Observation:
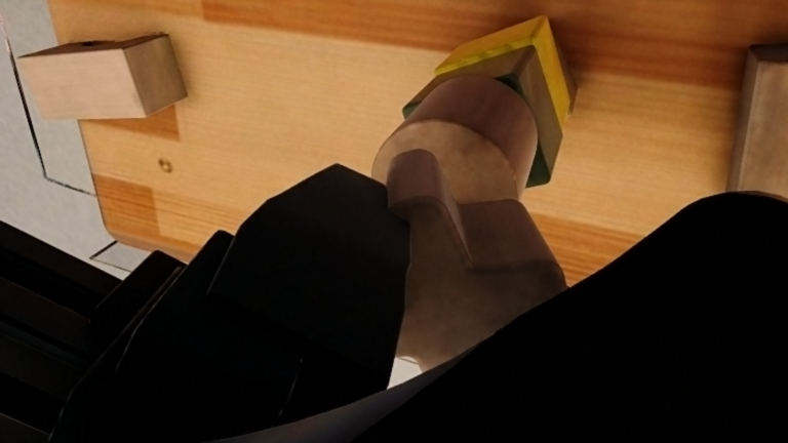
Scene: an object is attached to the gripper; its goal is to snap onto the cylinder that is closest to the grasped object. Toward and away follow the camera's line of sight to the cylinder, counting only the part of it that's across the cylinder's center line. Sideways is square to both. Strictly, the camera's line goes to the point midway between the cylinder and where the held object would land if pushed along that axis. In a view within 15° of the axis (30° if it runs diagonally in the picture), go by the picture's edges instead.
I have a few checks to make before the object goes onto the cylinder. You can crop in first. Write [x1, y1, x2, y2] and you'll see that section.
[250, 33, 660, 443]
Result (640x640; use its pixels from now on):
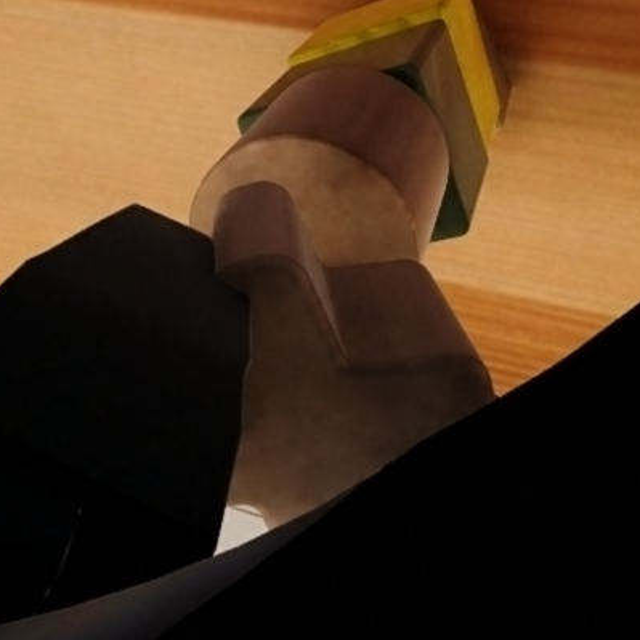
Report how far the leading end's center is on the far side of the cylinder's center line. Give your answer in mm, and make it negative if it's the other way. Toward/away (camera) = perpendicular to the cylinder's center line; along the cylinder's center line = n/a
0.6
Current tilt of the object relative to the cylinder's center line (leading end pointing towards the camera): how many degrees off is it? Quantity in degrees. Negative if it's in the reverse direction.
-16.6
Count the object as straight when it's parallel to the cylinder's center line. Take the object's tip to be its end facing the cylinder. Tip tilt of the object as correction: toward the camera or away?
As correction, the tip should be tilted 16.6° toward the camera.
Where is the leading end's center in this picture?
(286, 325)
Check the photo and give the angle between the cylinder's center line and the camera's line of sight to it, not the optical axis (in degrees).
30.9
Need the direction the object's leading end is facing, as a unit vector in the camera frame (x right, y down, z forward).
[0.02, -0.36, 0.93]
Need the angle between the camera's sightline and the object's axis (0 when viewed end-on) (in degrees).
23.1
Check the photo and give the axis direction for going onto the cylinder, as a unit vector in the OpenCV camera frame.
[0.34, -0.48, 0.81]
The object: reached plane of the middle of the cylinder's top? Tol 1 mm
No
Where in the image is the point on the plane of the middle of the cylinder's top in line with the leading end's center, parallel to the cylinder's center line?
(318, 267)
